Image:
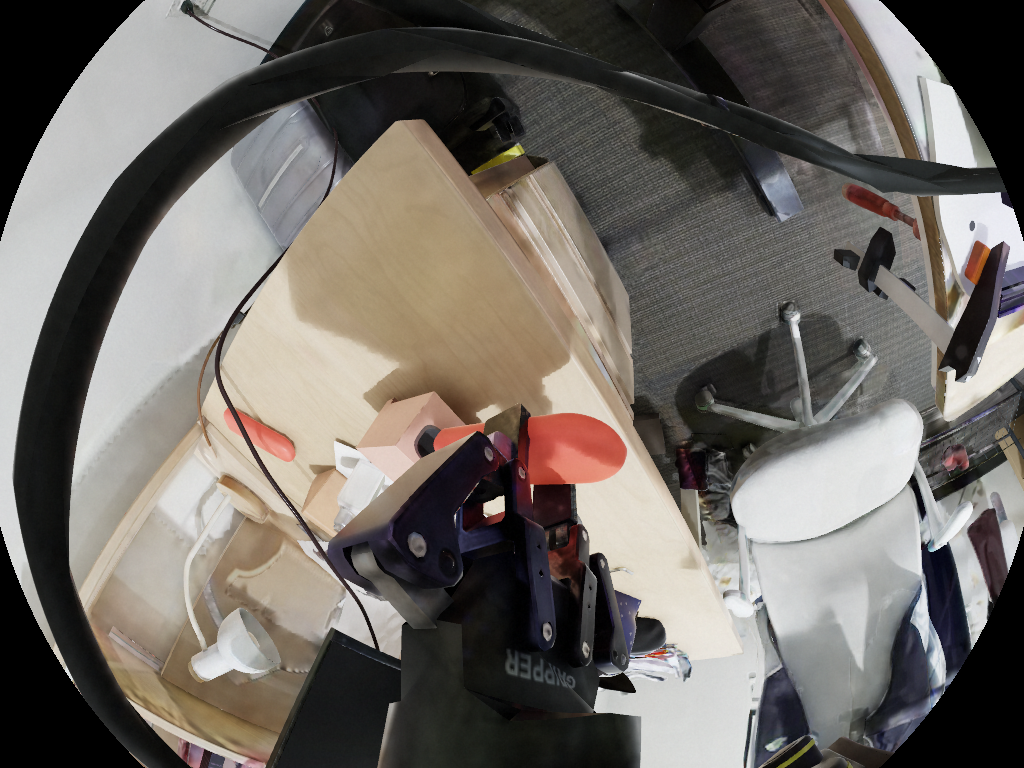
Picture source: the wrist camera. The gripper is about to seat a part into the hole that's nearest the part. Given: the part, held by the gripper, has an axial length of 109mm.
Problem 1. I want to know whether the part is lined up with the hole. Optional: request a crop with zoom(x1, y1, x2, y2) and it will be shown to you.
zoom(370, 290, 690, 610)
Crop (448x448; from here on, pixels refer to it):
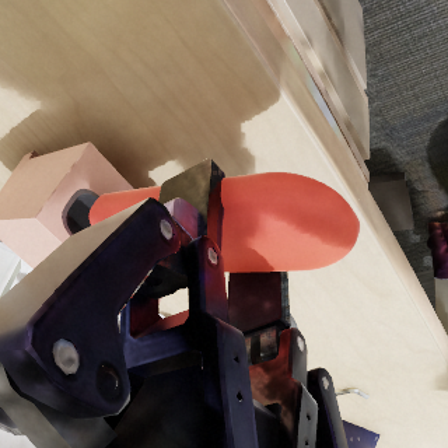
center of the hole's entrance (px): [105, 235]
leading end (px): [125, 233]
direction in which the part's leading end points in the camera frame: [-0.70, 0.17, 0.69]
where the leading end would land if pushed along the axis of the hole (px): [108, 233]
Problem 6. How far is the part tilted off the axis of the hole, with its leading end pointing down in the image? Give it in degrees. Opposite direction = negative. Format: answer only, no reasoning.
0.3
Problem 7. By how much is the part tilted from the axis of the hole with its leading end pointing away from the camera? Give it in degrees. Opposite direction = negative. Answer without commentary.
0.5
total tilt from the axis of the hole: 0.5°
